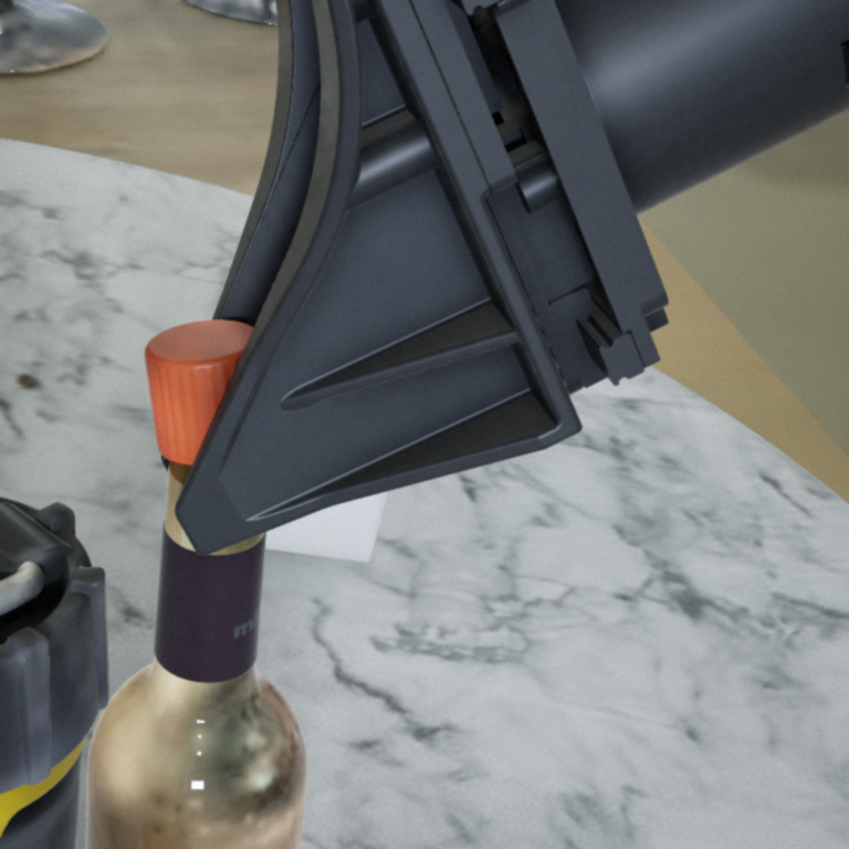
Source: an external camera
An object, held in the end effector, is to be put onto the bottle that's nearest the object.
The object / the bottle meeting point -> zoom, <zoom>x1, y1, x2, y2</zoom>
<zoom>60, 260, 340, 540</zoom>
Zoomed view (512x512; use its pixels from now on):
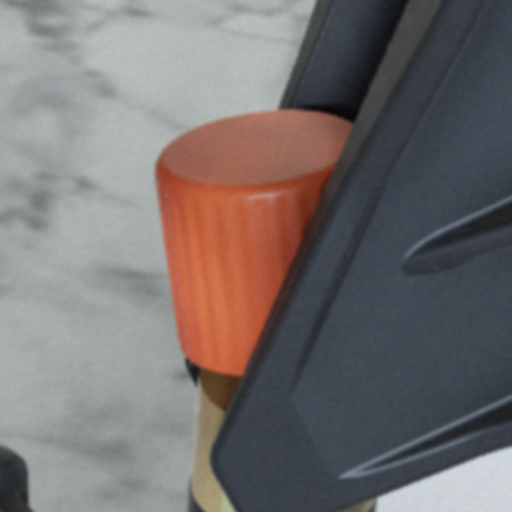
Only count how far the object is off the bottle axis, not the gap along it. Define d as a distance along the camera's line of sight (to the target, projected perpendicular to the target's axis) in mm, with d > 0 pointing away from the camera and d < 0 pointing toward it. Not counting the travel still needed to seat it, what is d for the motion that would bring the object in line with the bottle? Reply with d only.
-2.1
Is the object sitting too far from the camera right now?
Yes
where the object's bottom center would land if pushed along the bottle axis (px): (283, 368)
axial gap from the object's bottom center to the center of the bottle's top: 5.0 mm
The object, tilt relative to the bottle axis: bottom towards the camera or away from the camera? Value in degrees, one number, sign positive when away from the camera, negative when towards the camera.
-6.1
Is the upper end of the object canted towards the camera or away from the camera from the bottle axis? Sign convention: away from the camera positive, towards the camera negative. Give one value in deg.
6.1
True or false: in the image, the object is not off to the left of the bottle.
False
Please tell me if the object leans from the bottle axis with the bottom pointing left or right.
right
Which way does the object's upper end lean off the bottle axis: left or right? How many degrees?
11.0 deg left
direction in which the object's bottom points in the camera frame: [0.08, 0.90, 0.42]
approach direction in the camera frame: [-0.12, 0.86, 0.50]
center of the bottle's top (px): (291, 379)
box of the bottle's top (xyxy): [198, 330, 383, 429]
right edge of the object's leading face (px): (392, 318)
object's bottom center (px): (286, 329)
